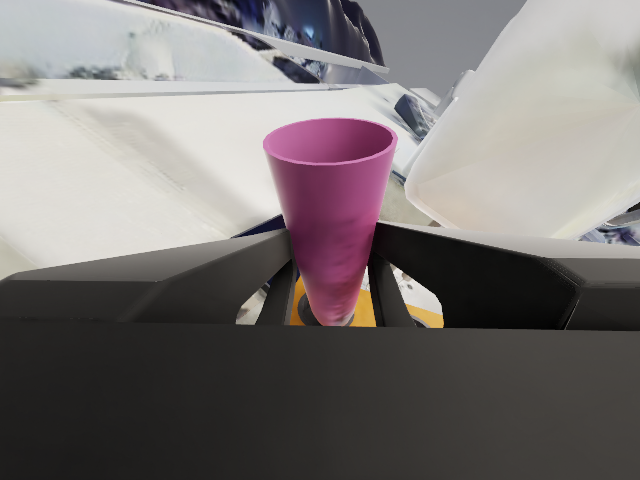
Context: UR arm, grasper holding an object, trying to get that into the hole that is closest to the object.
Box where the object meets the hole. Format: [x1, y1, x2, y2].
[270, 150, 500, 380]
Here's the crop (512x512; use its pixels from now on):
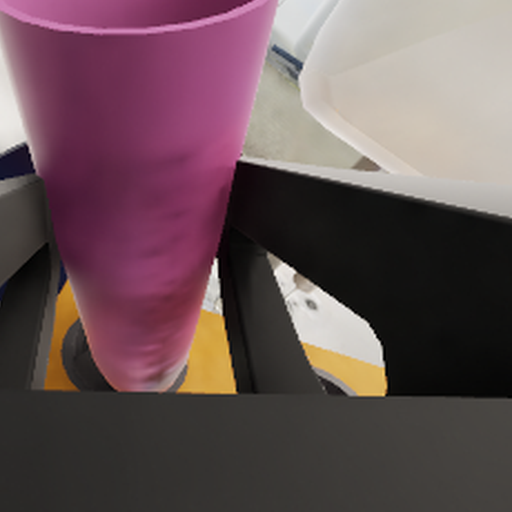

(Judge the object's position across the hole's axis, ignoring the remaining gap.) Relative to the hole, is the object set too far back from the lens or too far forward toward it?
Too far forward toward the lens, 4.8 mm.

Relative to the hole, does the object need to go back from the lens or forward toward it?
Back from the lens, 4.8 mm.

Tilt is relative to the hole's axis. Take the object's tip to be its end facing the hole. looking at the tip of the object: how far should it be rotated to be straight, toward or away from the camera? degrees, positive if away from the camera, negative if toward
-6°

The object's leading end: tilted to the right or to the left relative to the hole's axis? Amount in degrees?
7° right
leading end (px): [140, 362]
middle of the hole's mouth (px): [124, 353]
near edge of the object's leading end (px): [134, 399]
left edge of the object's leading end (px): [101, 356]
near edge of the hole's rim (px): [115, 399]
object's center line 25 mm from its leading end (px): [139, 288]
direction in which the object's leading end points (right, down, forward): [0.04, 0.76, 0.65]
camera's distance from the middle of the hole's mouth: 13.7 cm
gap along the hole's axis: 3.9 mm
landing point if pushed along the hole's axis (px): [138, 373]
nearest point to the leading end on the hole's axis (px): [127, 342]
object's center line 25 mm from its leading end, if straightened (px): [158, 281]
